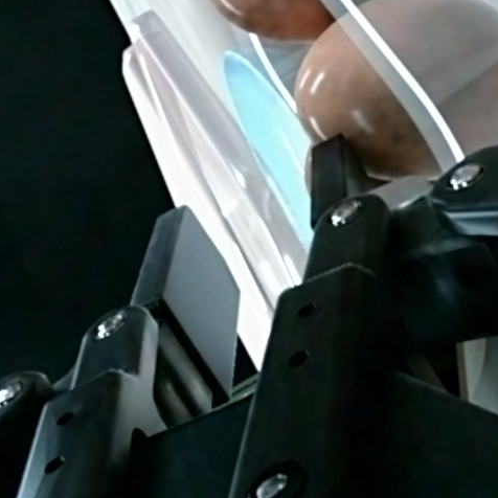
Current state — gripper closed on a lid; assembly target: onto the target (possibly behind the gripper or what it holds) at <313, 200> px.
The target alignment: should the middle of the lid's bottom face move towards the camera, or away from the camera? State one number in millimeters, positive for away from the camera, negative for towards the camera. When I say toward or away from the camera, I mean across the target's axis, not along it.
0.1
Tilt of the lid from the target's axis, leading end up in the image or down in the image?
down
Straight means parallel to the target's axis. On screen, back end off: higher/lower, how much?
Higher, 3°
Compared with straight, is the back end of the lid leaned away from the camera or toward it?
Toward the camera
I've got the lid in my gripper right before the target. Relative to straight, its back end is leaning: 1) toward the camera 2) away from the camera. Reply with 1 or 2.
1
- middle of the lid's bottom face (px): (257, 234)
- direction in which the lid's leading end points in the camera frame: [0.90, -0.41, 0.13]
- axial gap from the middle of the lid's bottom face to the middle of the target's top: 16.4 mm
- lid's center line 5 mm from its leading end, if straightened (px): (239, 244)
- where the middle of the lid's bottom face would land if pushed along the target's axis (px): (314, 201)
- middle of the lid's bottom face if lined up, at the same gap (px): (256, 233)
